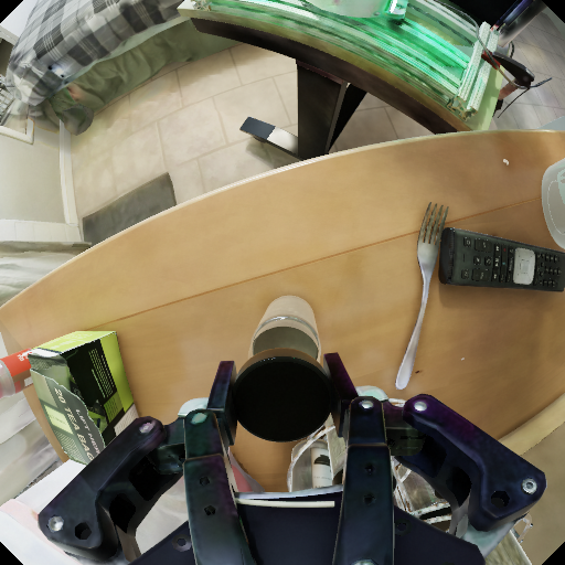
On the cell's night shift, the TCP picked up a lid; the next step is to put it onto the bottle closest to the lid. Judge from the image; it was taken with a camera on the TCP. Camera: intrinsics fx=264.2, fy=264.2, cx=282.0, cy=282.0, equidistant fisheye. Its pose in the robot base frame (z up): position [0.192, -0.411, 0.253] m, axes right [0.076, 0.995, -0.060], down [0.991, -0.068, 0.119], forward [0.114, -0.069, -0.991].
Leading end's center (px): [281, 391]
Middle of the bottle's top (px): [284, 352]
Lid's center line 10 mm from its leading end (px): [282, 401]
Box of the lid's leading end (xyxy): [234, 347, 328, 428]
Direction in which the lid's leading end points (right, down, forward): [-0.02, -0.08, 1.00]
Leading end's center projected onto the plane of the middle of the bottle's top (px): [285, 362]
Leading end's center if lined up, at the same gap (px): [281, 379]
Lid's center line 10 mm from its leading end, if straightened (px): [280, 402]

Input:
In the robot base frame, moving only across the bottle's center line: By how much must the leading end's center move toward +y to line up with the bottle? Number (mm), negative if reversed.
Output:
0.2

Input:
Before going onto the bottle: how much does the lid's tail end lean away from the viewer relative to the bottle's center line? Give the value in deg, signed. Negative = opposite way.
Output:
-3

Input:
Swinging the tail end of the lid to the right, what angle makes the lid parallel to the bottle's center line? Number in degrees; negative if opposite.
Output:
-4

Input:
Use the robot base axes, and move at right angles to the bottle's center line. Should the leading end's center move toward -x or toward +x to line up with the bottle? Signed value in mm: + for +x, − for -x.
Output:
-6.7

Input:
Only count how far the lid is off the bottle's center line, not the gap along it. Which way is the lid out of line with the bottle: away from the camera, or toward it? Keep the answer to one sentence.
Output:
It is out of line away from the camera.

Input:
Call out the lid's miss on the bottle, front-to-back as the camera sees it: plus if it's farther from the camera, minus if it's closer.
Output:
+6.6 mm

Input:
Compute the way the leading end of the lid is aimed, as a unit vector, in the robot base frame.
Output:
[0.03, -0.08, -1.00]

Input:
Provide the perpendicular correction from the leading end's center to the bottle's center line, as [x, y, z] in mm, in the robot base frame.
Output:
[-6.7, 0.2, 0.0]

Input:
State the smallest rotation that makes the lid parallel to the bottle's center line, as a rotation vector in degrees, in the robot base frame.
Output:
[5, 2, 0]

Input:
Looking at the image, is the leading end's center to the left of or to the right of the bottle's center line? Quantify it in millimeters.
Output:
1.1 mm right
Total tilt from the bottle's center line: 5 degrees
